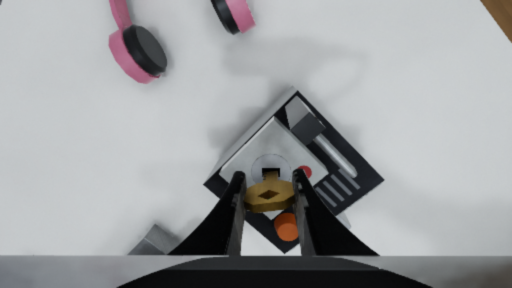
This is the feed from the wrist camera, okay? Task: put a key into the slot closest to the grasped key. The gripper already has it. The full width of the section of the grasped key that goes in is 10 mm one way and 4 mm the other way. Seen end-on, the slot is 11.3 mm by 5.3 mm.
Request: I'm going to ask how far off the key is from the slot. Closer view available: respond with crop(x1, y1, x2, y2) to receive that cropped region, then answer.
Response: crop(210, 140, 310, 240)
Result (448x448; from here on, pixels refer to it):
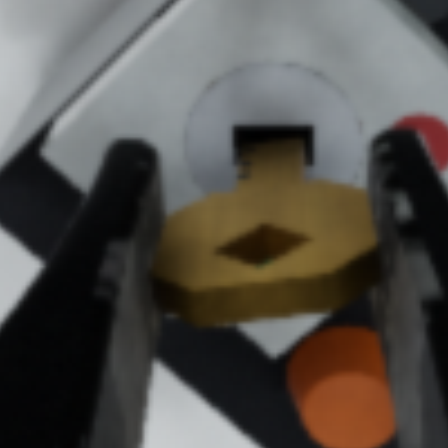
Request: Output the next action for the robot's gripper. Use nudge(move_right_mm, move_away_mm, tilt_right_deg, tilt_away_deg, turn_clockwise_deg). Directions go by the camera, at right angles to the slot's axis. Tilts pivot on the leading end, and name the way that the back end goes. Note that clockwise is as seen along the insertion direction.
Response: nudge(-0.1, 0.0, 1, 6, 8)
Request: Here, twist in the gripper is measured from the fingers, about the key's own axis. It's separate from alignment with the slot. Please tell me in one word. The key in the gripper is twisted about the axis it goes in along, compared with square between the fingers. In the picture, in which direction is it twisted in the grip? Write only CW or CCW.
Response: CCW
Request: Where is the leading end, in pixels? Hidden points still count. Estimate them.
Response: (273, 147)
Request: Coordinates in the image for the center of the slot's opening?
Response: (273, 146)
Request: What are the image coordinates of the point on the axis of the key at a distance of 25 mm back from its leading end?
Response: (269, 204)
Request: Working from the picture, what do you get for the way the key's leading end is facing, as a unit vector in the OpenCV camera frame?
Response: [0.09, -0.21, 0.97]
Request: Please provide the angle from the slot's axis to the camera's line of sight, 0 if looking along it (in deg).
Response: 25°
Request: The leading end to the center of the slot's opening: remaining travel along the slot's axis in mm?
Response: 0 mm
